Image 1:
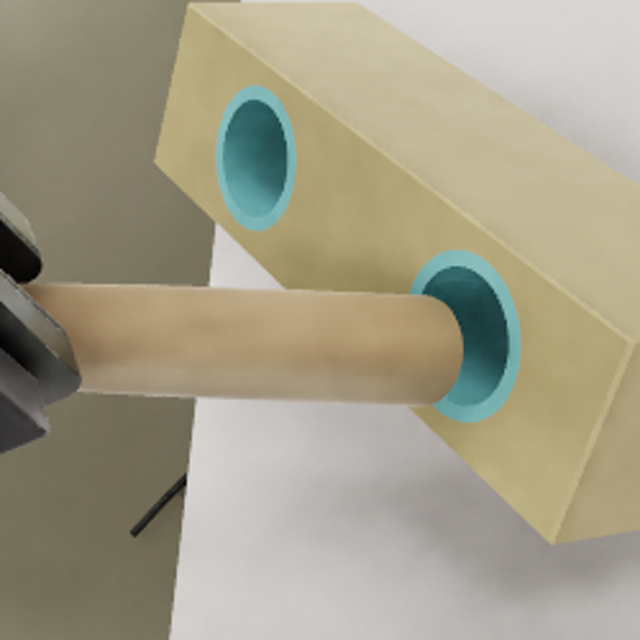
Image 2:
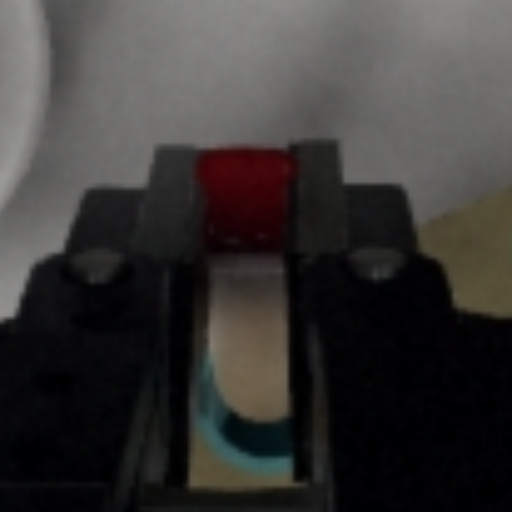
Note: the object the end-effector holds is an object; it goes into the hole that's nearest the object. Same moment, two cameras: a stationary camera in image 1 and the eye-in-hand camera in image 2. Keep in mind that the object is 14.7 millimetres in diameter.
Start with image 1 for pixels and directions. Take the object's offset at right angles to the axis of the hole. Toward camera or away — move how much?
1.2 mm toward the camera.
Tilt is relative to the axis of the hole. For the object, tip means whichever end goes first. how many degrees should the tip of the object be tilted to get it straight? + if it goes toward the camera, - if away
+7°
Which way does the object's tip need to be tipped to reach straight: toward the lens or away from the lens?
Toward the lens, by 7°.
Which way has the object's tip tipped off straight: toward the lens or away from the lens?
Away from the lens, by 7°.
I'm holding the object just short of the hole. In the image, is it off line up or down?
down
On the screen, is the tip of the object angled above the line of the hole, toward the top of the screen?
No
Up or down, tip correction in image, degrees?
Up 6°
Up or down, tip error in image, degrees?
Down 6°
